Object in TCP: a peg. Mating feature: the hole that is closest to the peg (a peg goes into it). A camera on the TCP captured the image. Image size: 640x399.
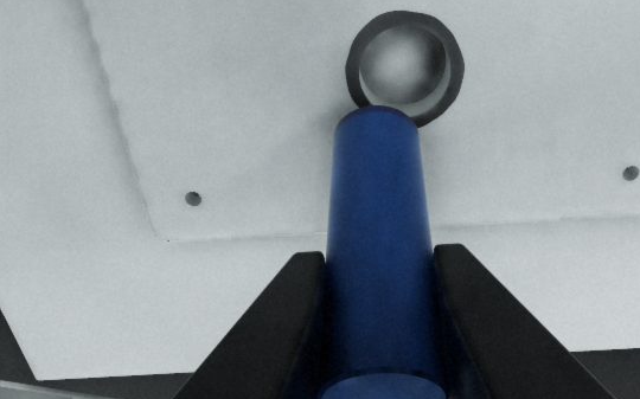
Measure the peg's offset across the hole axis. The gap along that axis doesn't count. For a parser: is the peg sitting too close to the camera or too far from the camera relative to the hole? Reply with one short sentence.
It is too far from the camera.
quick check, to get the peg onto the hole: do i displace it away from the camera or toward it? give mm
toward the camera, 10.3 mm
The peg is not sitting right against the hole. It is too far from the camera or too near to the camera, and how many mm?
Too far from the camera, by 10.3 mm.
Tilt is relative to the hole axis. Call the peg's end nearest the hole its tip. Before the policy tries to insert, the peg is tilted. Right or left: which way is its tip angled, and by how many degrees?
Right, 2 degrees
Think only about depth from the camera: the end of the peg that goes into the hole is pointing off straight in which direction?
Toward the camera
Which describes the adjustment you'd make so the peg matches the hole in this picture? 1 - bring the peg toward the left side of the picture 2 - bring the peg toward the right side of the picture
2
